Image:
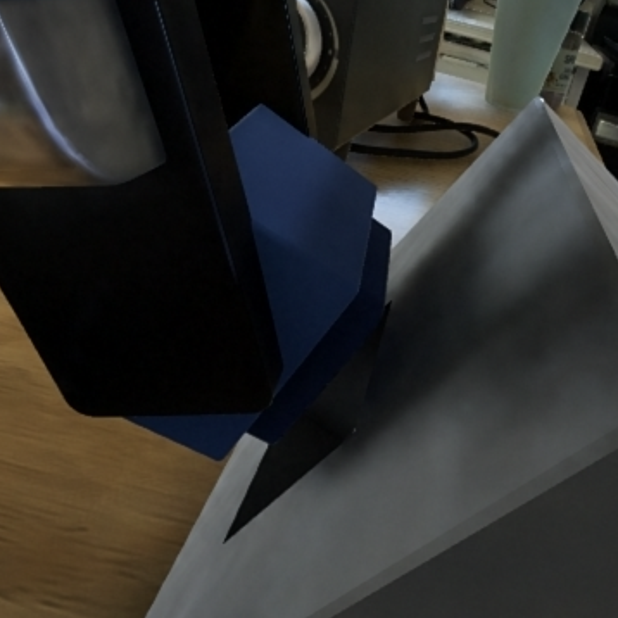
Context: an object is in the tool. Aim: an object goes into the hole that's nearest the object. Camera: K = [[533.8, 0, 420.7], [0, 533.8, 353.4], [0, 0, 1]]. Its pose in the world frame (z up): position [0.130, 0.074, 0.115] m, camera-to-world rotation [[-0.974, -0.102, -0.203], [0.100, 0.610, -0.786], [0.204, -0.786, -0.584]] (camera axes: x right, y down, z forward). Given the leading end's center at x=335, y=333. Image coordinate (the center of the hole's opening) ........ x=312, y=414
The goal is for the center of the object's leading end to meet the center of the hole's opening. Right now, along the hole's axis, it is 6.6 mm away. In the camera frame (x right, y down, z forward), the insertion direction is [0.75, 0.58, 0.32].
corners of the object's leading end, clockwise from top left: x=394, y=224, x=385, y=320, x=267, y=455, x=303, y=341
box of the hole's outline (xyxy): [221, 298, 392, 545]
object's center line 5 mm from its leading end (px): x=304, y=314
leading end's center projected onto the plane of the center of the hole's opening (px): x=371, y=360
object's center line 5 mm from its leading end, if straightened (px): x=305, y=311
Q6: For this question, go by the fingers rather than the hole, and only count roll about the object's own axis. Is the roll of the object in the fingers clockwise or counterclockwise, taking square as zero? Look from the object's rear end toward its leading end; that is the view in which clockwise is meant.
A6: counterclockwise
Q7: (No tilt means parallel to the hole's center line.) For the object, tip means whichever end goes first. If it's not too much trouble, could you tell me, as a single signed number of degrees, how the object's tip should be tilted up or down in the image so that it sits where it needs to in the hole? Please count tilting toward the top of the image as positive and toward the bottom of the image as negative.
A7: -6°
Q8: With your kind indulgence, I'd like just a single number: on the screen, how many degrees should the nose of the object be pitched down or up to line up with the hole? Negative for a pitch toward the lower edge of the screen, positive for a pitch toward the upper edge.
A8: -6°
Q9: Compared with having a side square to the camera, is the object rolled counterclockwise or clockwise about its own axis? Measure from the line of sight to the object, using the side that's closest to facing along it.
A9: clockwise
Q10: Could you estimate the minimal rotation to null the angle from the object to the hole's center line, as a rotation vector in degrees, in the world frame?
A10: [2, -4, -4]
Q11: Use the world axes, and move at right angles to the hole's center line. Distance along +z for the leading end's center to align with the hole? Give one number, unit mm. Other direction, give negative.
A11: -13.3
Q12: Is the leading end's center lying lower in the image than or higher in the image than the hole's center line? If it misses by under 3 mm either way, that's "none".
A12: higher
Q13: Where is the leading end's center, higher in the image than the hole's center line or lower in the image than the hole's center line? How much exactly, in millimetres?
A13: 11.6 mm higher
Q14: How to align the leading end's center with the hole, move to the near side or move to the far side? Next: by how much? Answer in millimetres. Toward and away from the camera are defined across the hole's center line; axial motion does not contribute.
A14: 9.9 mm to the far side
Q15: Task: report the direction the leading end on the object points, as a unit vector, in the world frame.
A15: [-0.89, 0.10, -0.44]
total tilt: 6 deg
